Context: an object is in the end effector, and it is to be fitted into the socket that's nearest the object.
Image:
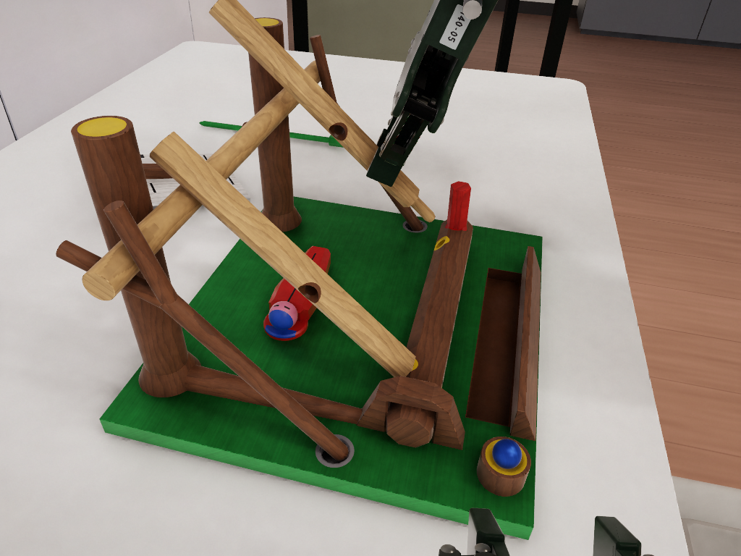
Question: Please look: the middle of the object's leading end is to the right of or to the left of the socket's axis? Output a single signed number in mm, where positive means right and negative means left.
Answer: +7.5

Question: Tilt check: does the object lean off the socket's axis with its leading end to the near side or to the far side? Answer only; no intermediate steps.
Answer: far side

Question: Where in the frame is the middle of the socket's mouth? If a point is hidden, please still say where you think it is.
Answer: (440, 243)

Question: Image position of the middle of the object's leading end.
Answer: (432, 219)

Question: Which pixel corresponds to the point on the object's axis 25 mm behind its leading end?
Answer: (409, 195)

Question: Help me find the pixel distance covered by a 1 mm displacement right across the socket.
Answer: 1.4

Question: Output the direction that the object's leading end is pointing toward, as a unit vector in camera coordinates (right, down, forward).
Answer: [0.68, 0.60, 0.42]

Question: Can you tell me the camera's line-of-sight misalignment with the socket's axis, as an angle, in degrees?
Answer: 71

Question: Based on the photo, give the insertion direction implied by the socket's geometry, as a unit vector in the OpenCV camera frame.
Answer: [0.69, 0.66, 0.29]

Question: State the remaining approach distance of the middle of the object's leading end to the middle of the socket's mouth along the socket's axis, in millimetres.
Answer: 17.5 mm

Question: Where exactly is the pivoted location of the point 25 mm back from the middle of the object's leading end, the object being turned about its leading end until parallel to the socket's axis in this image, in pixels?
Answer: (408, 194)

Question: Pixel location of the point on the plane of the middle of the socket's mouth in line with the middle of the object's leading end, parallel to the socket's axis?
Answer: (448, 236)

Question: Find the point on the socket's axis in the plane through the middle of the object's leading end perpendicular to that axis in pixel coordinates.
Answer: (424, 226)
